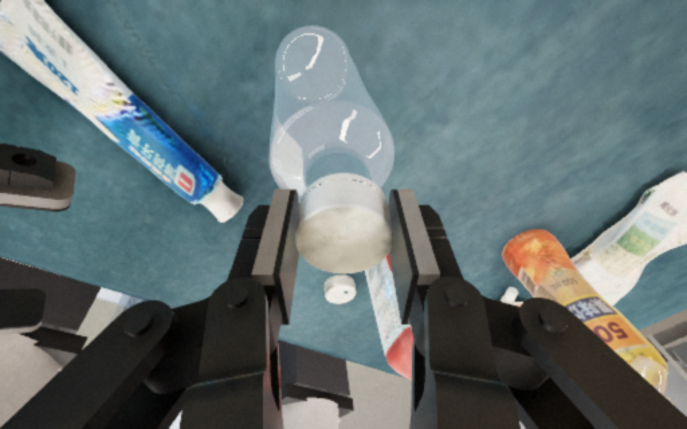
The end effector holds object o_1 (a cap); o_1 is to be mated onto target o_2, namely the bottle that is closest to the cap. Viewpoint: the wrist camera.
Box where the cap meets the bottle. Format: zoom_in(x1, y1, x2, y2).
zoom_in(270, 140, 420, 290)
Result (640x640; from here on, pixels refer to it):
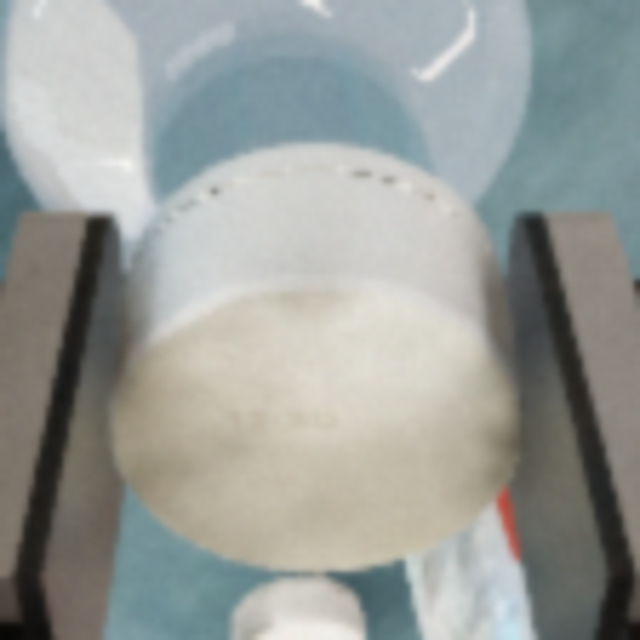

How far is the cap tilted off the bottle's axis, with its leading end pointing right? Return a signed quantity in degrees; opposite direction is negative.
6.7

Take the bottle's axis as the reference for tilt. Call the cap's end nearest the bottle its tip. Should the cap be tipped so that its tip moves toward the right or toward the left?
Its tip should move toward the left.

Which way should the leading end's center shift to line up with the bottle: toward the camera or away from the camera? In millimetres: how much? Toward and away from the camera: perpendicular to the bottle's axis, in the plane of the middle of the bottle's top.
away, 0.1 mm
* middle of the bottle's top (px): (303, 256)
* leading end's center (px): (314, 297)
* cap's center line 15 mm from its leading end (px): (316, 424)
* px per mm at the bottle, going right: 11.4
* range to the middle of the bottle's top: 12.1 cm
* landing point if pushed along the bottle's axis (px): (306, 254)
